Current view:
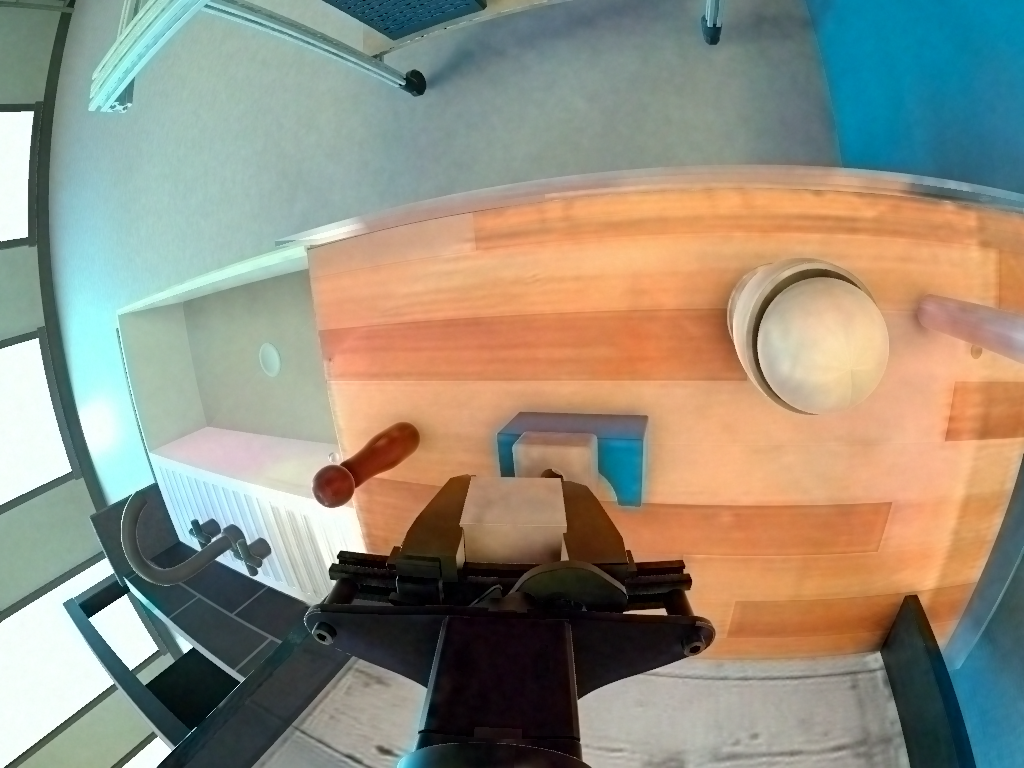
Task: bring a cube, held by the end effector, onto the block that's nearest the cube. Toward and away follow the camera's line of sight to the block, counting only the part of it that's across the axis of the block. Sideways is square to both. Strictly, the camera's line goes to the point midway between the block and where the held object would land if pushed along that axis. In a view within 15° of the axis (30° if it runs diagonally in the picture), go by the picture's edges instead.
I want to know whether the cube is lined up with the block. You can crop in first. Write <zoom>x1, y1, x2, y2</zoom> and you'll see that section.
<zoom>430, 380, 650, 600</zoom>
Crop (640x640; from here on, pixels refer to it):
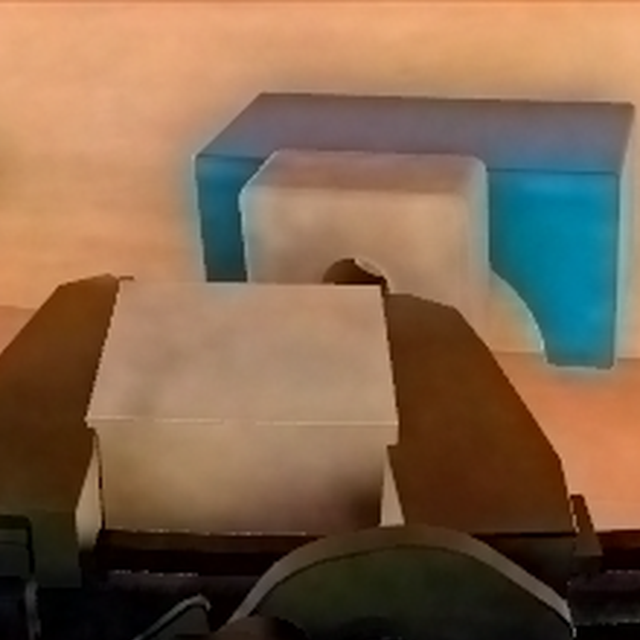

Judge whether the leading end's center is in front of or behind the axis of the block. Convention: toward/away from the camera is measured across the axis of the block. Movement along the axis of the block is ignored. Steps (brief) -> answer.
Leading end at (249, 388), block at (355, 295)
Gap along the axis ≈ 20.0 mm
Pushed straight on, it lands at (301, 311)
Its miss has a component of 41.3 px away from the viewer
Scale that way ≈ 6.45 px/mm
Offset = 41.3 / 6.45 = 6.4 mm
Answer: Behind

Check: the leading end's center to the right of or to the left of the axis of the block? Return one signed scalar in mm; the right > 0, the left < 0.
-4.9

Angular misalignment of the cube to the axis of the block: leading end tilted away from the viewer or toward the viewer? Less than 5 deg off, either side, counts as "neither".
Away

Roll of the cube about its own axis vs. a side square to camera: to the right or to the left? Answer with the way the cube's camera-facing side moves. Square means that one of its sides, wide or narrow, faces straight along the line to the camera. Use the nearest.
Left

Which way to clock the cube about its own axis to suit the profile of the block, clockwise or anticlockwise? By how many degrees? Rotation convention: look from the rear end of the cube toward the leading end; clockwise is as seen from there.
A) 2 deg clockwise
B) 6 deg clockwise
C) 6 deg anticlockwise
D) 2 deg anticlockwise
C

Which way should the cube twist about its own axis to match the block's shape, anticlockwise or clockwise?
Anticlockwise

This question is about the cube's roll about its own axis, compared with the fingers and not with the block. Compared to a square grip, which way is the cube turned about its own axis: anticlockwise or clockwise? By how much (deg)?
0 deg
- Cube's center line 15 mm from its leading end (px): (245, 461)
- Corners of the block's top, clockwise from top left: (234, 185), (467, 196), (473, 401), (254, 381)
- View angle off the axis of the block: 32 deg
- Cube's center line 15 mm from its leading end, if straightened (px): (202, 457)
